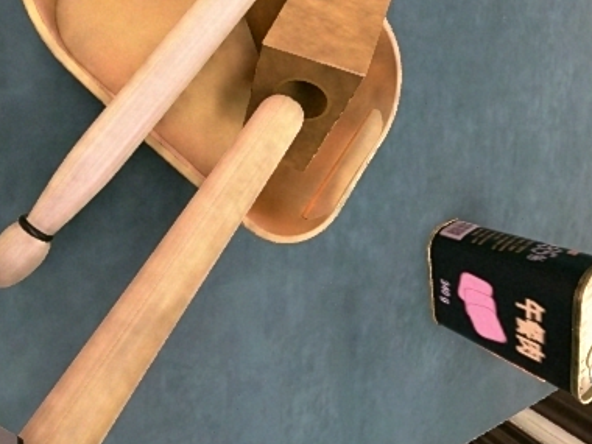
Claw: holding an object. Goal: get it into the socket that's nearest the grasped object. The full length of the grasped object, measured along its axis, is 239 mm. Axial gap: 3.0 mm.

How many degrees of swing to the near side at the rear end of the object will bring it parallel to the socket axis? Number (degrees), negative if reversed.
-0.3
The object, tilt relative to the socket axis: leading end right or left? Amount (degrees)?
right, 7.0°
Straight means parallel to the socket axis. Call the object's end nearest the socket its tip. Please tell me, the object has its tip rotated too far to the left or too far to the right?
Too far to the right.
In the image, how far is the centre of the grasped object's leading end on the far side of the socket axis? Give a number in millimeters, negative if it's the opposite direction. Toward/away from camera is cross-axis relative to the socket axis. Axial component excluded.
3
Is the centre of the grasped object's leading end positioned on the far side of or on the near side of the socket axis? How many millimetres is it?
far side, 3 mm
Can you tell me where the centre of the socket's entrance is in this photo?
[300, 100]
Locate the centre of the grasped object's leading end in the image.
[285, 108]
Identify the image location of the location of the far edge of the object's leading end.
[280, 120]
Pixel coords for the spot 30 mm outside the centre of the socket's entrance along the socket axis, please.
[270, 169]
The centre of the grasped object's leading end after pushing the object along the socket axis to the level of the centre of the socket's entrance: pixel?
[288, 102]
